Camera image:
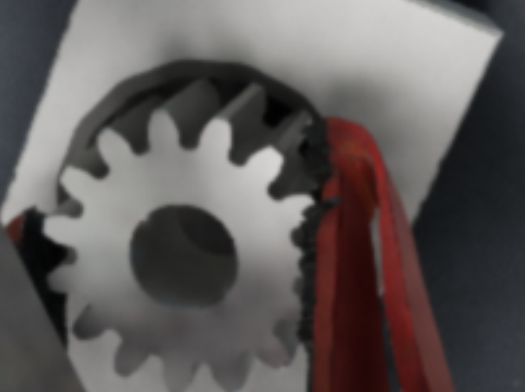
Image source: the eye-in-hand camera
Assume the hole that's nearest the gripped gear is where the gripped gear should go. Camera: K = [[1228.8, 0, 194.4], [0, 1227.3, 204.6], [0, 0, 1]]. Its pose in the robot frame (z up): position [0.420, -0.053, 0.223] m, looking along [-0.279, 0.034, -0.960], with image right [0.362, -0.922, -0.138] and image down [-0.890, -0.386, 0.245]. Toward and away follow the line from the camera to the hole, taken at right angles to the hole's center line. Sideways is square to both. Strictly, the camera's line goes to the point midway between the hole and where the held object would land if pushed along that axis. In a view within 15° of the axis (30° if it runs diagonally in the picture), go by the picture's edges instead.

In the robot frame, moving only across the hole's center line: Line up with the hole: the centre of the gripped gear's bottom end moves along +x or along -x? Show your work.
Move right ≈ -2.6 mm, along [-0.07, -1.00, 0.00]
Move to the far side ≈ 2.8 mm, along [-1.00, 0.07, 0.00]
x: -2.6 × -0.07 + 2.8 × -1.0 = -2.6 mm
So: -x
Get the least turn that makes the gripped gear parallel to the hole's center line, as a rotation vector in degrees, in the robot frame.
[5, 4, 0]
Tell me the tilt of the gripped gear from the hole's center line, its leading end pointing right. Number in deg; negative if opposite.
5
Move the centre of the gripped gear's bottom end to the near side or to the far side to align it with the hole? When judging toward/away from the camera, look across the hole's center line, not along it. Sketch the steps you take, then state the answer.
Leading end at (222, 209), hole at (204, 210)
Gap along the axis ≈ 4.7 mm
Pushed straight in, it lands at (225, 202)
Its miss has a component of 16.6 px to the near side
Scale that way ≈ 5.88 px/mm
Offset = 16.6 / 5.88 = 2.8 mm
So: Far side
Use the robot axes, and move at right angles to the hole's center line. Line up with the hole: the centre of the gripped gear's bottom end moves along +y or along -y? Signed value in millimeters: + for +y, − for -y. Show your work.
Move right ≈ -2.6 mm, along [-0.07, -1.00, 0.00]
Move to the far side ≈ 2.8 mm, along [-1.00, 0.07, 0.00]
y: -2.6 × -1.0 + 2.8 × 0.07 = 2.8 mm
So: 2.8
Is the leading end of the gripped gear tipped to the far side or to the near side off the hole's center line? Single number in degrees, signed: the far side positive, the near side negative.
-4
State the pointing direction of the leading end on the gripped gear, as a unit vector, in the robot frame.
[0.06, -0.09, -0.99]
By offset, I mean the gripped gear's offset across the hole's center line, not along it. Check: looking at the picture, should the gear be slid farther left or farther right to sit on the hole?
Farther left
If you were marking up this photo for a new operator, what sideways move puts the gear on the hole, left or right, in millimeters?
Left, 2.6 mm
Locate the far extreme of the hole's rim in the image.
(148, 323)
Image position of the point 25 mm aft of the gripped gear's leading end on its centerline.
(183, 257)
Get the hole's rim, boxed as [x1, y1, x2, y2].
[73, 76, 340, 336]
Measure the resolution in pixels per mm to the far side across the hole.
5.9
